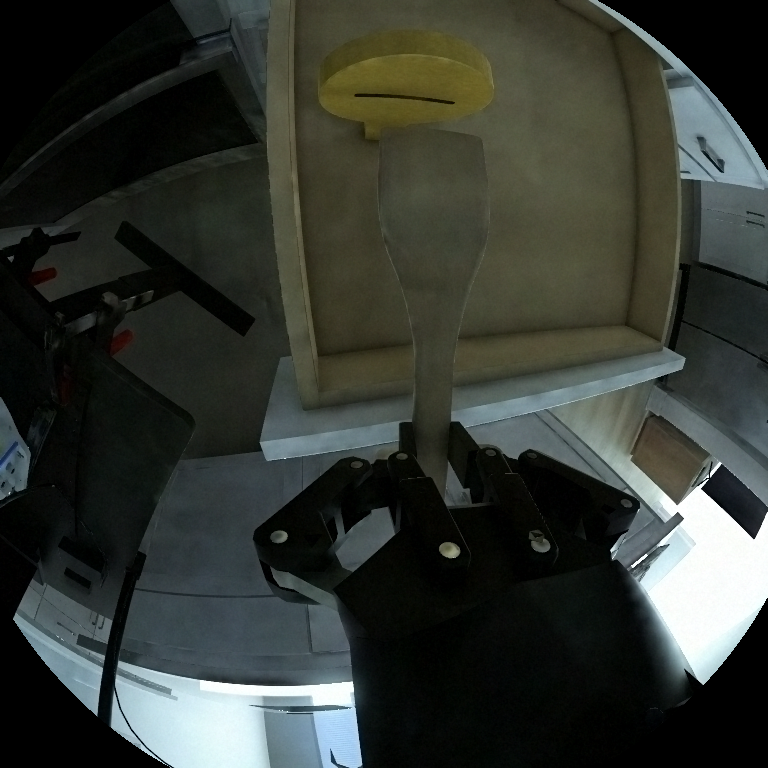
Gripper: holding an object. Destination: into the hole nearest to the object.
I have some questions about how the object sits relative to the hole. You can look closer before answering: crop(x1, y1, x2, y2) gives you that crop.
crop(200, 60, 660, 520)
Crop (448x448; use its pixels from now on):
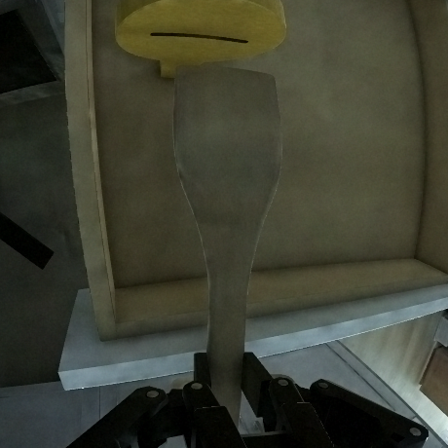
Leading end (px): (226, 67)
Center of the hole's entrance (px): (201, 36)
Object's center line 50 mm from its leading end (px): (229, 138)
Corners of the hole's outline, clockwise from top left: (150, 32), (249, 41), (246, 43), (149, 36)
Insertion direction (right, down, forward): [-0.05, -0.88, -0.46]
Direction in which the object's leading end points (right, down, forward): [0.01, -0.98, -0.22]
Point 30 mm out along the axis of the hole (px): (204, 76)
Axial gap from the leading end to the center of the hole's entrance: 24.8 mm
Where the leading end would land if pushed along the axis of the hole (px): (223, 33)
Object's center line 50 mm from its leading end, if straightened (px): (230, 143)
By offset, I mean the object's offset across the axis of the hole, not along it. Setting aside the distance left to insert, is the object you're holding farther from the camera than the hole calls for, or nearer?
Nearer
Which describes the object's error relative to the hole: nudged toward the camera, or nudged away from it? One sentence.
It's nudged toward the camera.
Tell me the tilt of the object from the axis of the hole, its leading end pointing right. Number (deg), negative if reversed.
1.2
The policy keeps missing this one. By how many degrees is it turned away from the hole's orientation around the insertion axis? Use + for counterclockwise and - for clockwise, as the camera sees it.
9.6°
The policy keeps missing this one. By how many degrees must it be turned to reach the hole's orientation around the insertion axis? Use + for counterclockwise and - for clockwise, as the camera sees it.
-9.6°
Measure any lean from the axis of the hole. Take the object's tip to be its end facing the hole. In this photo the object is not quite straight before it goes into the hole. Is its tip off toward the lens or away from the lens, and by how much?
Away from the lens, 15.4°
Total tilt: 15.4 degrees
